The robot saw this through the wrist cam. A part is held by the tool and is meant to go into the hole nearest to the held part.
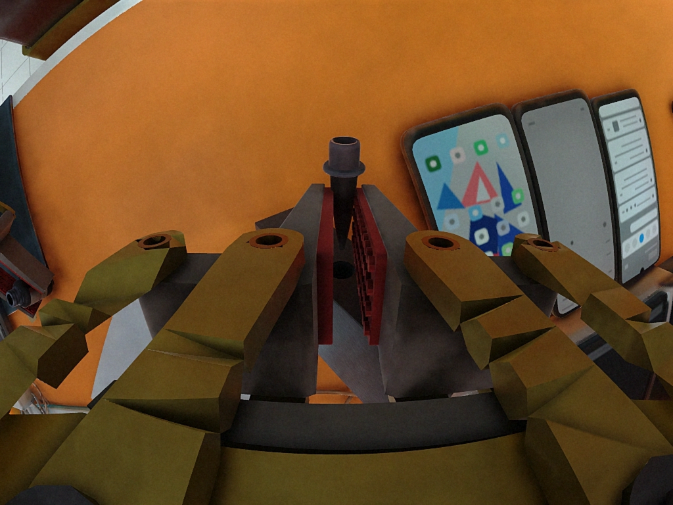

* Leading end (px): [341, 248]
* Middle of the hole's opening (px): [341, 269]
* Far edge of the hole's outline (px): [341, 260]
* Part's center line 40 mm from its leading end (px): [344, 145]
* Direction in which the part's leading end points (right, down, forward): [-0.01, 0.79, 0.62]
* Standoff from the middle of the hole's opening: 5.6 mm
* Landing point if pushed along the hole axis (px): [341, 260]
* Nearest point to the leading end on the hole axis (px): [341, 258]
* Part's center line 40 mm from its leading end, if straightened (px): [344, 146]
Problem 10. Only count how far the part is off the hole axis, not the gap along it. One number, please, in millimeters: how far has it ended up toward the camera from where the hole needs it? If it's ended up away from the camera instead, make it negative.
-5.5 mm
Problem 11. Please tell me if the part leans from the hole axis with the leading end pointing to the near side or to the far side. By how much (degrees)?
Near side, 1 degree
